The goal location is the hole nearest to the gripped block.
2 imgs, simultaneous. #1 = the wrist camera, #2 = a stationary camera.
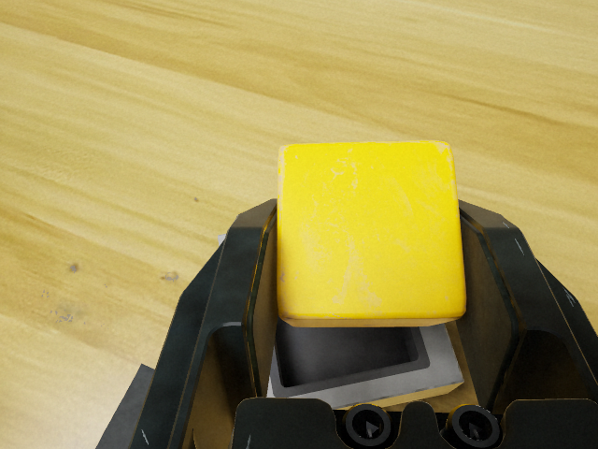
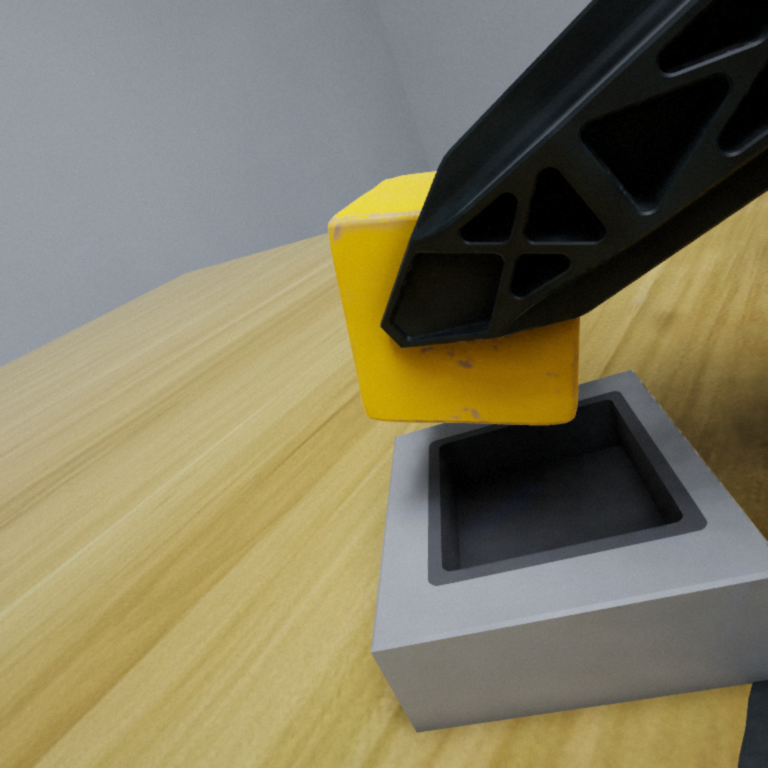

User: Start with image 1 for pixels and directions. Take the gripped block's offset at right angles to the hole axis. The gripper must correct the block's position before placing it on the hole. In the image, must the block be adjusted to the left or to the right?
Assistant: To the left
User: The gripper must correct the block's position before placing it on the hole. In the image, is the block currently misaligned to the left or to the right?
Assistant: To the right
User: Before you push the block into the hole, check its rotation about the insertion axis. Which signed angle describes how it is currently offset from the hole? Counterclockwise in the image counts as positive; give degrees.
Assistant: -11°
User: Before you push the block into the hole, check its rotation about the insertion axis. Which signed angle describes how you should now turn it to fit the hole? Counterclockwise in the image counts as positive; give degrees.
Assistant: +11°
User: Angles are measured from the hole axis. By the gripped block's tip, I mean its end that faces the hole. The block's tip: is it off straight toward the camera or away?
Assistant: Away, by 13°.
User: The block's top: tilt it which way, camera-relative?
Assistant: Away from the camera.
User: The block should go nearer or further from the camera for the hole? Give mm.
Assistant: Nearer, 8 mm.
